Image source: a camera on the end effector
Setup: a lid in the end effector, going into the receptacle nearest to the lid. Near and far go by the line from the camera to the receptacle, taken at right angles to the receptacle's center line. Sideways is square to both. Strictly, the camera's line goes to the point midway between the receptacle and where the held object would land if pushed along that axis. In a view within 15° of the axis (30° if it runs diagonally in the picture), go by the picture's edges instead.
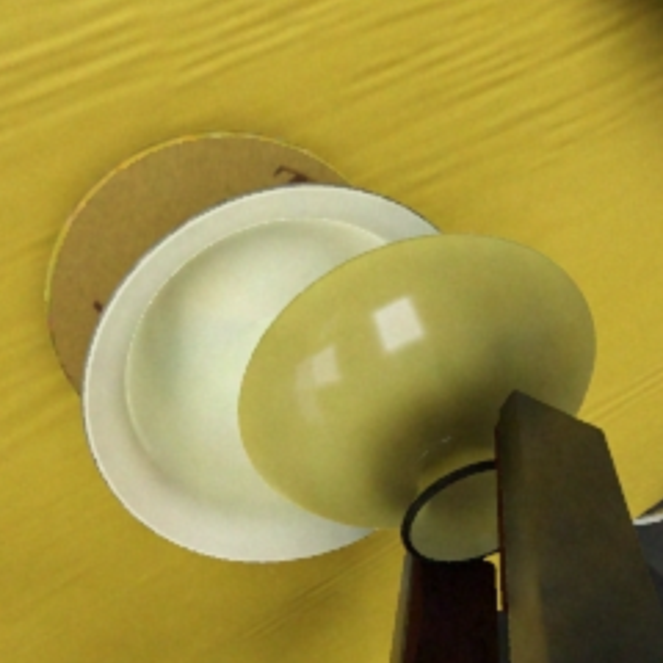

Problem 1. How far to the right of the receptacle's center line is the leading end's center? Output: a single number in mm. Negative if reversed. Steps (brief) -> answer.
Leading end at (427, 403), receptacle at (318, 403)
Gap along the axis ≈ 18.5 mm
Pushed straight in, it lands at (389, 365)
Its miss has a component of 78.9 px right
Scale that way ≈ 4.46 px/mm
Offset = 78.9 / 4.46 = 17.7 mm
Answer: 17.7

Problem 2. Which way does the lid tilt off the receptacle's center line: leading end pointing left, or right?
right

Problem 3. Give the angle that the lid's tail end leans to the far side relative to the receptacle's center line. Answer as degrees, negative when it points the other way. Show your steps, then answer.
If it were straight, the lid would be seen about 41° from end-on
It's seen about 45° from end-on
Its tail end leans 45 - 41 = 4° to the far side, so its leading end points to the near side
Answer: 4

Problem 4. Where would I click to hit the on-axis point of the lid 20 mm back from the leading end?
(458, 473)

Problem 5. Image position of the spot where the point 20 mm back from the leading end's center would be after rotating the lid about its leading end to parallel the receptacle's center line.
(477, 453)
